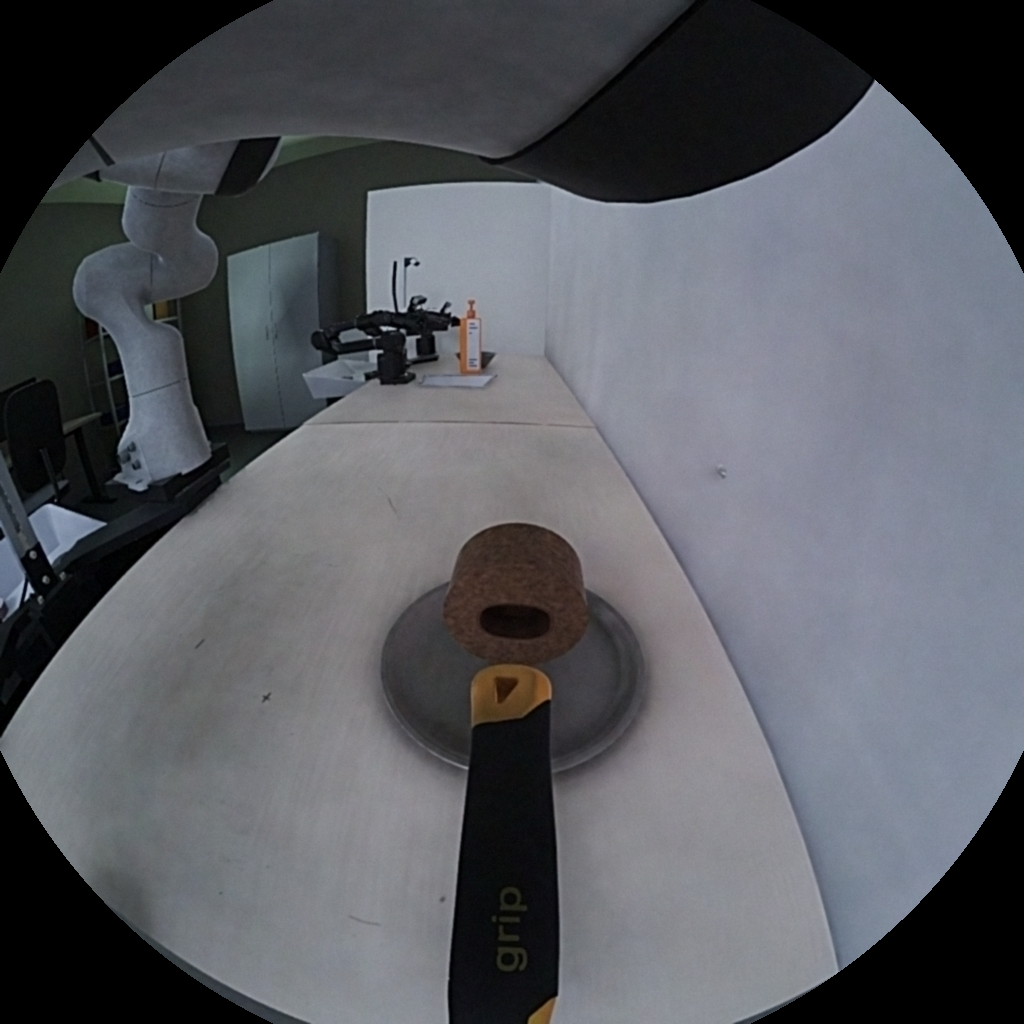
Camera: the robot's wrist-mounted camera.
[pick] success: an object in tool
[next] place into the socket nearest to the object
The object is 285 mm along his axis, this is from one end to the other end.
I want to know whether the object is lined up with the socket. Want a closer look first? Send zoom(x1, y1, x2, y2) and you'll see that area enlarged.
zoom(240, 440, 740, 940)
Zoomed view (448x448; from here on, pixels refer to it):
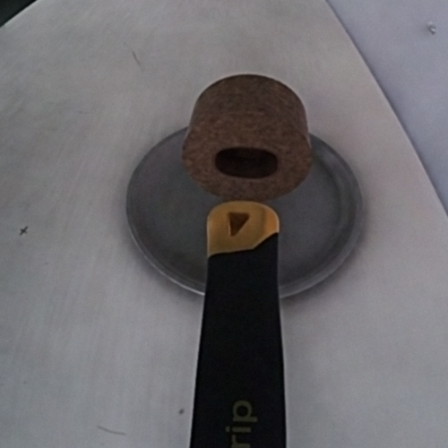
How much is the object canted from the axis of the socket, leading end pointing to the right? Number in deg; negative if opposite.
-1
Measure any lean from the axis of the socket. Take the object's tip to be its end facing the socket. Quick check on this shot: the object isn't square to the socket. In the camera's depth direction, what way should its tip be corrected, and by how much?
Toward the camera, 6°
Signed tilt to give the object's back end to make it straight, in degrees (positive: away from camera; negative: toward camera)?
+6°
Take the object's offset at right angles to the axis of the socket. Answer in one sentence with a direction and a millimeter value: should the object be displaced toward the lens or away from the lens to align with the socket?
It should be displaced 7.7 mm away from the lens.
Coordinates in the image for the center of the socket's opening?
x=246, y=163
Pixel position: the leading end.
x=243, y=211
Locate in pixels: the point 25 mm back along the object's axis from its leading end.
x=241, y=248
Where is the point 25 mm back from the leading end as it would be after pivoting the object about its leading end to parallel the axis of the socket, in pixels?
x=240, y=251
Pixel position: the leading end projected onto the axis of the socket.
x=242, y=219
